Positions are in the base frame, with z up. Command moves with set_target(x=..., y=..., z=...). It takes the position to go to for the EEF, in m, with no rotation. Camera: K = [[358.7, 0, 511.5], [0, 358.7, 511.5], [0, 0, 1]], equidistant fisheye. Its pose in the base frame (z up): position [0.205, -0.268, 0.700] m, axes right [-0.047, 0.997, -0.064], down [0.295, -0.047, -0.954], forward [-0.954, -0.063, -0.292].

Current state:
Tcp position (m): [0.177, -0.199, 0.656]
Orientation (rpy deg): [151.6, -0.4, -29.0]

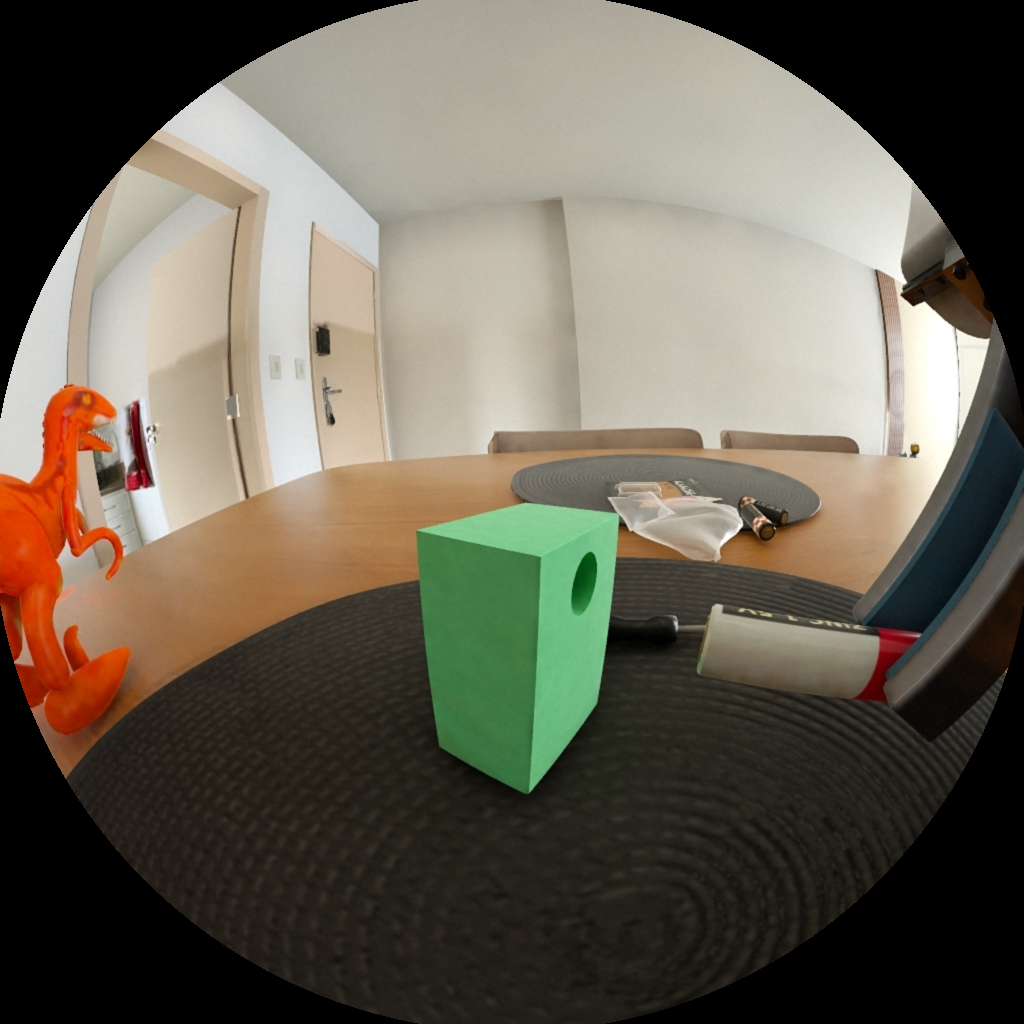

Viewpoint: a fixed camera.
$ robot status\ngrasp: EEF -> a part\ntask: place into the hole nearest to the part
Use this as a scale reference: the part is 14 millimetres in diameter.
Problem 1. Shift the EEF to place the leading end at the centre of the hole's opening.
set_target(x=0.157, y=-0.220, z=0.659)
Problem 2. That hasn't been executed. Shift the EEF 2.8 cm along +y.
set_target(x=0.177, y=-0.171, z=0.656)
